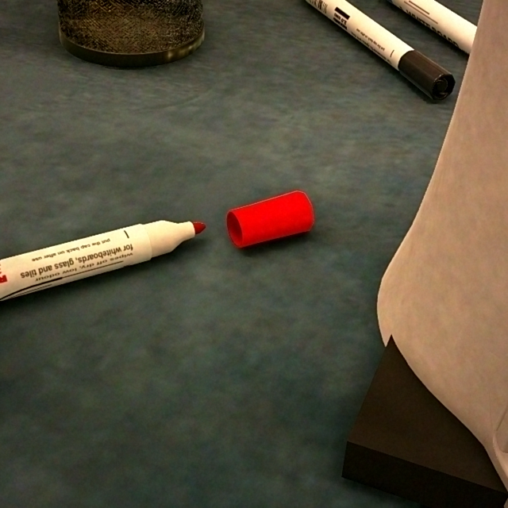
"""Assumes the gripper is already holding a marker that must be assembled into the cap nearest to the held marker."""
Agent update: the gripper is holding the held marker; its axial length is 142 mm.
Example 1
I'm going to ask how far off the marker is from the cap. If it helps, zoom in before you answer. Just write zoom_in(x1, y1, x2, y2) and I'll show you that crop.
zoom_in(110, 150, 240, 280)
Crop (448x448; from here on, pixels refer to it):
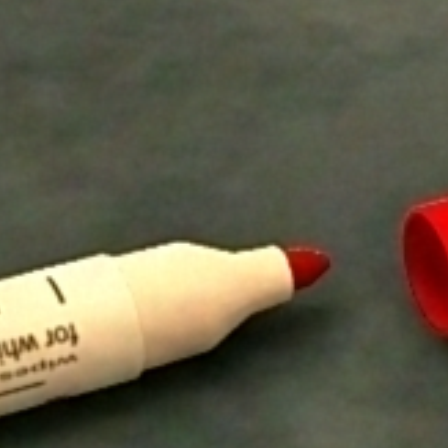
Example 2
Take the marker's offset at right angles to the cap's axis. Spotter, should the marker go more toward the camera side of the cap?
Yes
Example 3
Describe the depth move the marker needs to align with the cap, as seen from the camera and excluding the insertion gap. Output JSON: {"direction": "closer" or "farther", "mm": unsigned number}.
{"direction": "closer", "mm": 9}
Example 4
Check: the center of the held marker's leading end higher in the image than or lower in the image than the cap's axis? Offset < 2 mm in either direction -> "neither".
Higher
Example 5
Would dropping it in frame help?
Yes
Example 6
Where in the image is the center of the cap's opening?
(430, 272)
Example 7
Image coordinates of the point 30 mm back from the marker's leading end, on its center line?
(87, 325)
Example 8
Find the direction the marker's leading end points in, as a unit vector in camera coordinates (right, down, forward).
[0.88, -0.25, 0.41]
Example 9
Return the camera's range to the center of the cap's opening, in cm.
34.8 cm
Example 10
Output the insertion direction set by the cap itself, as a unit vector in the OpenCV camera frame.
[0.89, -0.25, 0.38]
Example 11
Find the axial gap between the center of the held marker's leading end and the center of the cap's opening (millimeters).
9 mm
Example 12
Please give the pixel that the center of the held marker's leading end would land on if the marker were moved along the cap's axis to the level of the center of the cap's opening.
(393, 243)
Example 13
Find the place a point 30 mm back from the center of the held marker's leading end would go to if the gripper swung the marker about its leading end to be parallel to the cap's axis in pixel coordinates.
(85, 325)
